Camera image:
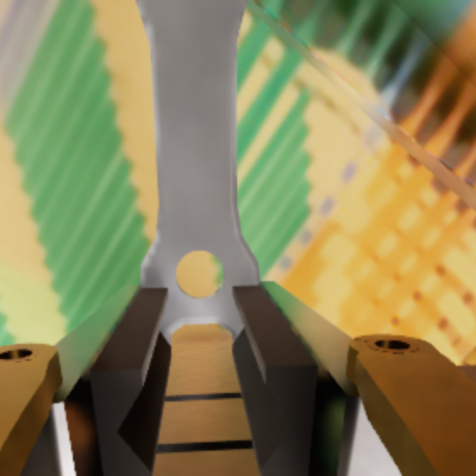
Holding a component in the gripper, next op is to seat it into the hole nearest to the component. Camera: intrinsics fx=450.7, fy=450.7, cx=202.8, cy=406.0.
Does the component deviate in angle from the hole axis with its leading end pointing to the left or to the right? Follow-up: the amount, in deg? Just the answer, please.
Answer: 0.8° left
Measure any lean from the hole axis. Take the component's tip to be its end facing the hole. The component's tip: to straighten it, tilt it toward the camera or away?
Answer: Toward, by 4.4°.
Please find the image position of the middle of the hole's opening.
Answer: (205, 446)
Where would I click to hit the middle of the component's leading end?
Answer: (202, 356)
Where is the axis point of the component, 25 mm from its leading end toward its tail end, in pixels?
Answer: (199, 272)
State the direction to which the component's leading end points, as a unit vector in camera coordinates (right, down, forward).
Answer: [0.03, 0.86, 0.50]
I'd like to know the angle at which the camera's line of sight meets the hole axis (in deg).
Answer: 59.1
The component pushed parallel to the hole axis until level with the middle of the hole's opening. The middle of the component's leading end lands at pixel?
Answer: (206, 446)
